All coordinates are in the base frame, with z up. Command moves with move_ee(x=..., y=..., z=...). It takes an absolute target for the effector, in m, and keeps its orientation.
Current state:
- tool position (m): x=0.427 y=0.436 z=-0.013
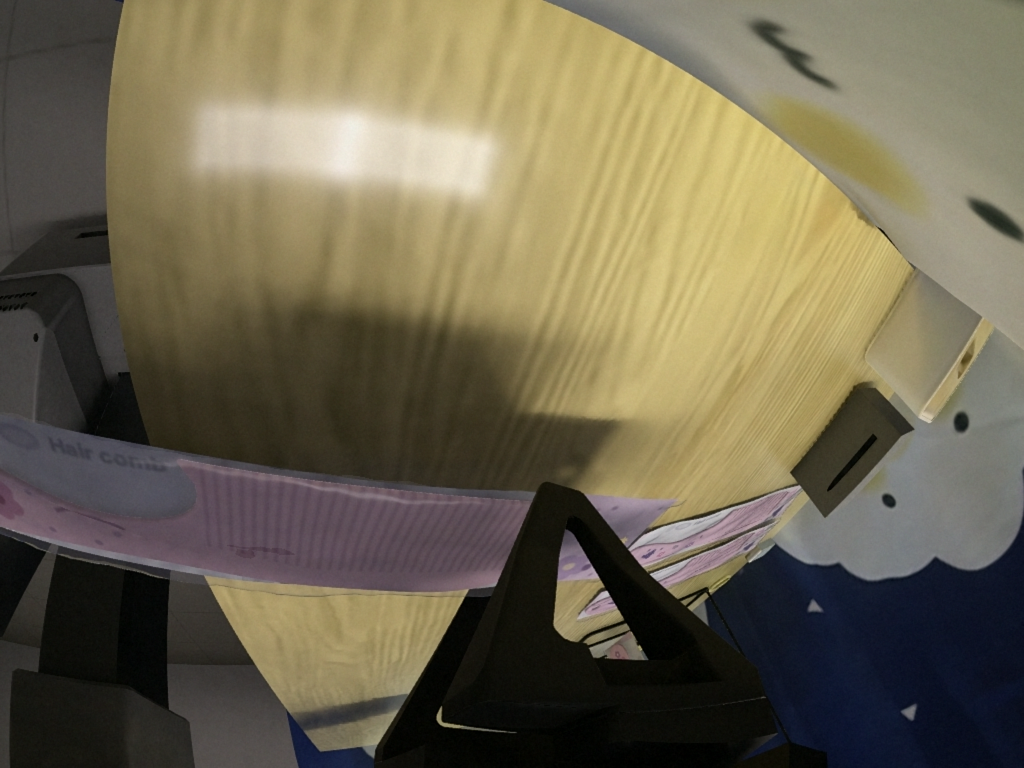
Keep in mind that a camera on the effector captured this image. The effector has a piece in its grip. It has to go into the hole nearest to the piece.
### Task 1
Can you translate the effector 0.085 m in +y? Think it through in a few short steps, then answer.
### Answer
Now at x=0.427 y=0.436 z=-0.013
Move by x=0.000 y=0.085 z=0.000
x: 0.427 + 0.000 = 0.427
y: 0.436 + 0.085 = 0.521
z: -0.013 + 0.000 = -0.013
So: move_ee(x=0.427, y=0.521, z=-0.013)
